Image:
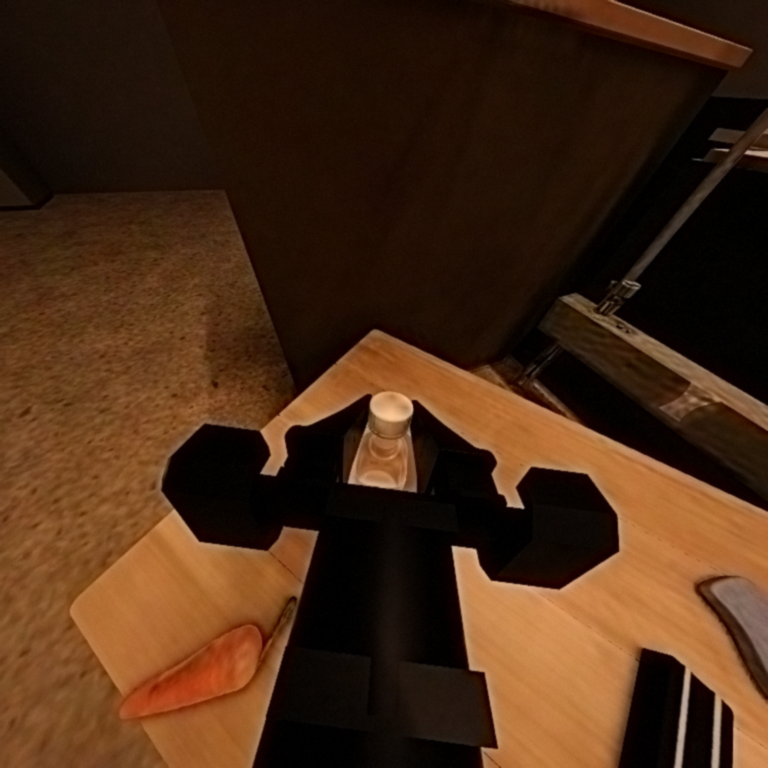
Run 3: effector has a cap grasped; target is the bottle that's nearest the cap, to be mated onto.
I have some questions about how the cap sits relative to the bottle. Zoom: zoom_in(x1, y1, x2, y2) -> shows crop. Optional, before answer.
zoom_in(340, 370, 440, 470)
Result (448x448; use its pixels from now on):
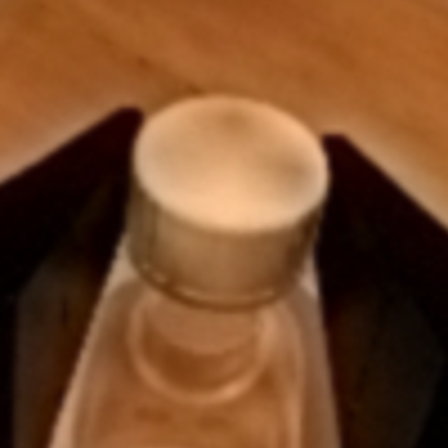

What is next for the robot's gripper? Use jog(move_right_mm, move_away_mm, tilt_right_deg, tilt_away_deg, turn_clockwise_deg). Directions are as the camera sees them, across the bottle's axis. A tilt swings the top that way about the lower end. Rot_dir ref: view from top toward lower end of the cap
jog(-0.4, 4.6, 0, -14, 0)

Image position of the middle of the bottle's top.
x=206, y=293

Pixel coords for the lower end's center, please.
x=217, y=239

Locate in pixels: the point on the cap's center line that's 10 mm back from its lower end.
x=224, y=197

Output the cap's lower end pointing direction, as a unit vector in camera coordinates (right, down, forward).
[-0.10, 0.79, 0.60]

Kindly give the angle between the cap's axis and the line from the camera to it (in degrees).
44°

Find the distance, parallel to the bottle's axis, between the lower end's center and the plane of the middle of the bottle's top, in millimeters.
30 mm

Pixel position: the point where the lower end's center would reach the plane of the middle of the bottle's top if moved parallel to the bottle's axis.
x=204, y=315

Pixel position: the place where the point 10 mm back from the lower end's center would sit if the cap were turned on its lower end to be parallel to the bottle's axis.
x=222, y=208
